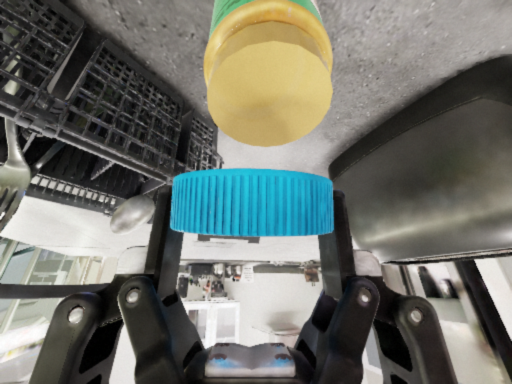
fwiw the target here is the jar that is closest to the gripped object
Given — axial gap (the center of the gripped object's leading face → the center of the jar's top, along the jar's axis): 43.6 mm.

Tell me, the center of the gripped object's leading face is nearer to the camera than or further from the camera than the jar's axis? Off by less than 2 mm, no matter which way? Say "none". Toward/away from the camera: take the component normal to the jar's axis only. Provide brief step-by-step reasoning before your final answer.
Leading end at (253, 184), jar at (268, 108)
Gap along the axis ≈ 43.6 mm
Pushed straight on, it lands at (252, 117)
Its miss has a component of 8.6 px further from the camera
Scale that way ≈ 1.4 px/mm
Offset = 8.6 / 1.4 = 6.1 mm
So: further

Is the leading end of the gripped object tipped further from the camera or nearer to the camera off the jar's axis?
nearer

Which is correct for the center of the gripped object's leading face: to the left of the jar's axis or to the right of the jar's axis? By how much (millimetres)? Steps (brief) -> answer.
Leading end at (253, 184), jar at (268, 108)
Gap along the axis ≈ 43.6 mm
Pushed straight on, it lands at (252, 117)
Its miss has a component of 16.3 px to the left
Scale that way ≈ 1.78 px/mm
Offset = 16.3 / 1.78 = 9.2 mm
So: 9.2 mm left

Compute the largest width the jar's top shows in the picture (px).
126

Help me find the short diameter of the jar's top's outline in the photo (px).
104

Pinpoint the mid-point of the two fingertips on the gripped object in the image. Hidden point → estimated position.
(253, 178)

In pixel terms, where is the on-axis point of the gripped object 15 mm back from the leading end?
(252, 216)

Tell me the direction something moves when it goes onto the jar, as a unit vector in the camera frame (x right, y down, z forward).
[-0.01, -0.90, 0.43]

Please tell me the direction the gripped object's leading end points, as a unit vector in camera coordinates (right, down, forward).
[0.02, -0.99, 0.11]

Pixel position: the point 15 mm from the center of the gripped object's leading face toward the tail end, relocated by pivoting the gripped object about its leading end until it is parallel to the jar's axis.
(253, 214)
